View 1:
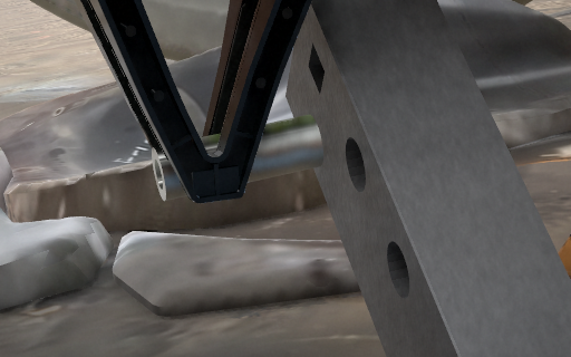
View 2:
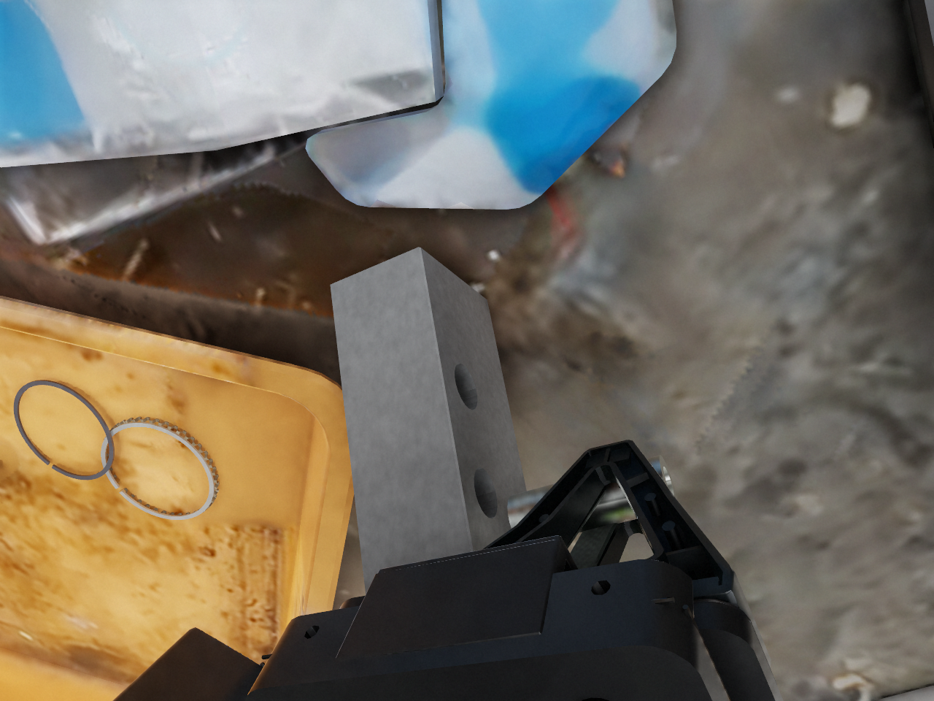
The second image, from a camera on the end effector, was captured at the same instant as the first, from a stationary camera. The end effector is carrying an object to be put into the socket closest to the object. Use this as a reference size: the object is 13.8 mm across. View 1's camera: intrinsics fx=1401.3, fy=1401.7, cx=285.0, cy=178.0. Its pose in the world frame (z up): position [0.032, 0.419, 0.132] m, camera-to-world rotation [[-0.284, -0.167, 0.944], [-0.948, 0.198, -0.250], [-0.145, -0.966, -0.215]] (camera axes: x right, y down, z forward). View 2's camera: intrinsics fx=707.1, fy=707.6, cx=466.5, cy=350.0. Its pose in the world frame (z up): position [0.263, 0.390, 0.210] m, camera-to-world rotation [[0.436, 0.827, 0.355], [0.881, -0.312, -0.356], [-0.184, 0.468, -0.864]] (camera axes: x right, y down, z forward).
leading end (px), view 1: (314, 140)
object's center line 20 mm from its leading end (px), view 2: (587, 502)
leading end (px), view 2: (518, 520)
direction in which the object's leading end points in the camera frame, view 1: [0.95, -0.21, 0.24]
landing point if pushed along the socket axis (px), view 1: (343, 134)
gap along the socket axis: 8 mm
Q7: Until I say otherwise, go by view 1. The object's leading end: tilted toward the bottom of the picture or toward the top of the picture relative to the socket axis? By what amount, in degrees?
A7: 0.7° up
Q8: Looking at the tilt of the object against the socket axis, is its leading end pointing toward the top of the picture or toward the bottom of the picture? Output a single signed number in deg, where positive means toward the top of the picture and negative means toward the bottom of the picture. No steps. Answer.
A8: 0.7
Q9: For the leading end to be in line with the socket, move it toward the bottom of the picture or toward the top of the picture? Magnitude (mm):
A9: 8 mm down
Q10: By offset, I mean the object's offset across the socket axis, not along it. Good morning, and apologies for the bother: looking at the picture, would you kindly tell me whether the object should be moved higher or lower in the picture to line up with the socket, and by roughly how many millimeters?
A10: Lower, by 8 mm
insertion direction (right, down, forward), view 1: [0.95, -0.20, 0.25]
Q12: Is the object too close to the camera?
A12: No.
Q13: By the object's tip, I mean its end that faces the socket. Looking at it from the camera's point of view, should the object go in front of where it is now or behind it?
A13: front
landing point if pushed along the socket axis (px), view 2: (491, 526)
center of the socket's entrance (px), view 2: (485, 492)
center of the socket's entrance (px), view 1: (355, 164)
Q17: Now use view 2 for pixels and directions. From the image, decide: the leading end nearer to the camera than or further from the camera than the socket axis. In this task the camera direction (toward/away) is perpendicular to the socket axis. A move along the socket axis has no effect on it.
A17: nearer
